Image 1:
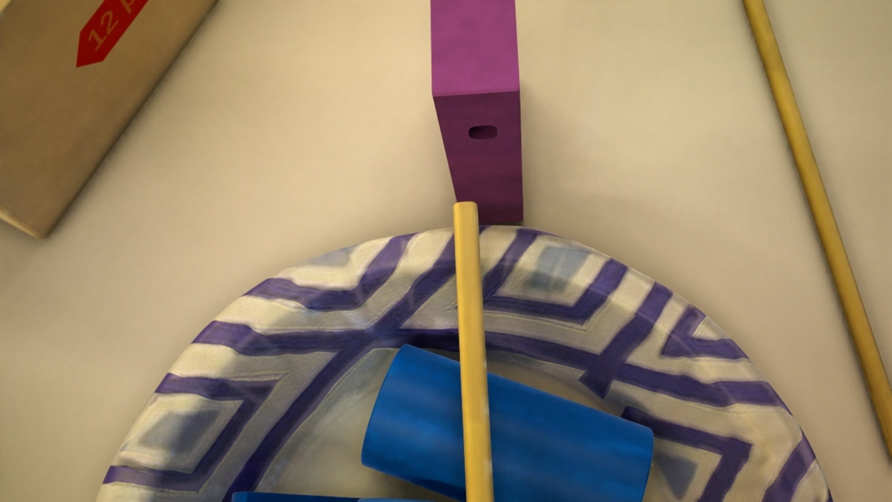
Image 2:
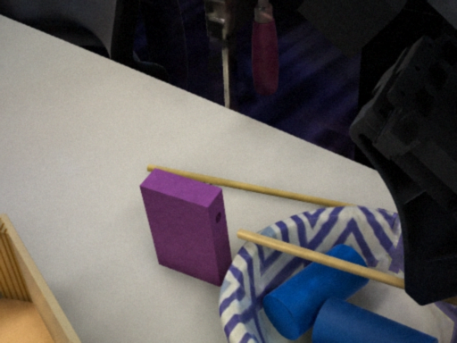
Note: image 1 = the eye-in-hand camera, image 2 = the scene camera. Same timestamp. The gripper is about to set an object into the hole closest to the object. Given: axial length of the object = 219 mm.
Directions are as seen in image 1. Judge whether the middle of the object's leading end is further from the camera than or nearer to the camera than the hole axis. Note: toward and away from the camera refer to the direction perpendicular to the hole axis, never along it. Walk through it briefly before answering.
Image 1: leading end at (465, 205), hole at (483, 132)
Image 2: leading end at (238, 232), hole at (218, 217)
Let g be the gap along the axis, d the offset away from image 1's camera, and s the offset to the right in image 1
s ≈ -4.3 mm
In image 1 it looks 14.9 mm out along the axis: 0.89 g + 0.46 d + 0.01 s = 14.9
In image 2 it looks 4.8 mm across the axis (down is positive): 0.67 d - 0.74 s = 4.8
Solving: g = 15.5 mm, d = 2.4 mm
Answer: Further
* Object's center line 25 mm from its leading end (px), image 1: (471, 322)
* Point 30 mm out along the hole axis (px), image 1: (488, 267)
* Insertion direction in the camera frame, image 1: [-0.02, -0.95, 0.32]
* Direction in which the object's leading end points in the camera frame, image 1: [-0.04, -0.94, 0.33]
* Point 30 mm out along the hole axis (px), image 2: (264, 232)
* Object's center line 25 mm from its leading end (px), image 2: (278, 245)
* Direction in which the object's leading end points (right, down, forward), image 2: [-0.89, -0.24, 0.40]
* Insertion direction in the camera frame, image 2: [-0.88, -0.25, 0.41]
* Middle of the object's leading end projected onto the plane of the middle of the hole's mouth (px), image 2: (215, 225)
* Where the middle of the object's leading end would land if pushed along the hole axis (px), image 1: (463, 138)
